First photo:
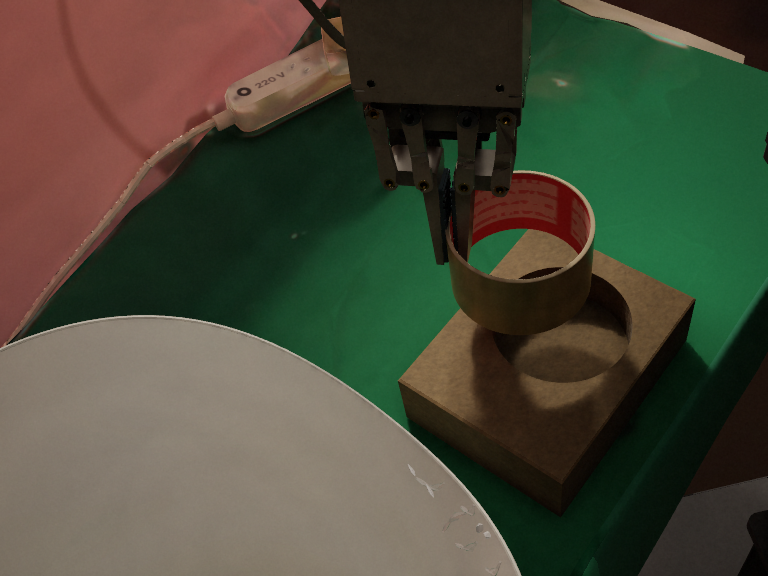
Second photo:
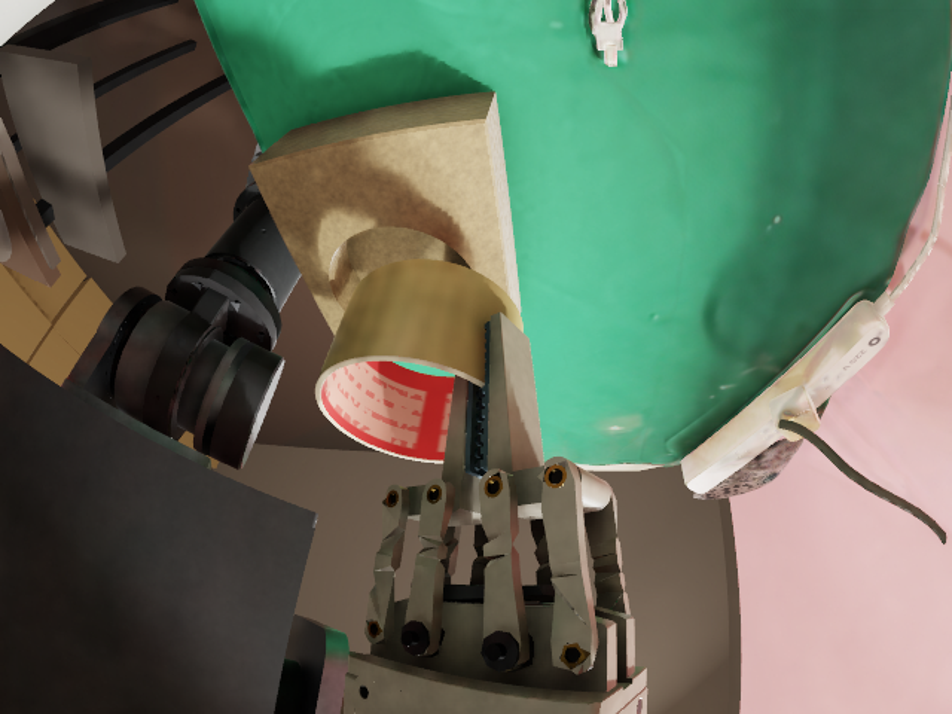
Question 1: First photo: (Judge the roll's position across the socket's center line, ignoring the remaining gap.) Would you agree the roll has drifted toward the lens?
No
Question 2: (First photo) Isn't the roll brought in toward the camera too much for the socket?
No
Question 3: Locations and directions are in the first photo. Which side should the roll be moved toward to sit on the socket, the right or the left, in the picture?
right
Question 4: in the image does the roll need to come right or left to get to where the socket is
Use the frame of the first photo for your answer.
right
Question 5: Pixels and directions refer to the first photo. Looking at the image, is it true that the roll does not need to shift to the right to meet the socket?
No
